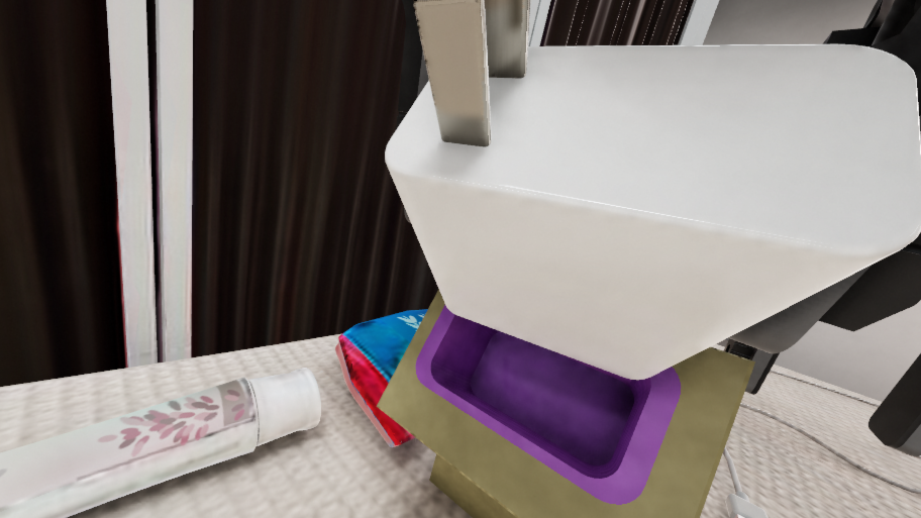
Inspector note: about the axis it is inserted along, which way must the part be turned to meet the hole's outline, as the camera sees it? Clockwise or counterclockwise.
clockwise

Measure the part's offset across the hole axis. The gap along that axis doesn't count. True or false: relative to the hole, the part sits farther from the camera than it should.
True

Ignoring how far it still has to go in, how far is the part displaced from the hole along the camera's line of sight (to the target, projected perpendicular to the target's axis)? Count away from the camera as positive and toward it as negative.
+12 mm

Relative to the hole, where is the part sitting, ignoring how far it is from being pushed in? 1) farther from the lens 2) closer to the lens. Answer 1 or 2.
1

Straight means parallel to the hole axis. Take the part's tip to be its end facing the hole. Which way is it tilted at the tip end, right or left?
left

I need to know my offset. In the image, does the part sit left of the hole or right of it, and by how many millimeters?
Right of it, 15 mm

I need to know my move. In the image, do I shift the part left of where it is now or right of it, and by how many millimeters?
Left of it, 15 mm

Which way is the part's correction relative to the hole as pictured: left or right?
Left

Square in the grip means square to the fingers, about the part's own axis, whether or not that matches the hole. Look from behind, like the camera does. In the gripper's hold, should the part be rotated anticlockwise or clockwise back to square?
It should be rotated clockwise by 6 degrees.

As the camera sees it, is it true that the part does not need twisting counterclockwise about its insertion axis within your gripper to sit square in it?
Yes

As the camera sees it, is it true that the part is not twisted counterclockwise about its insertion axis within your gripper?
No
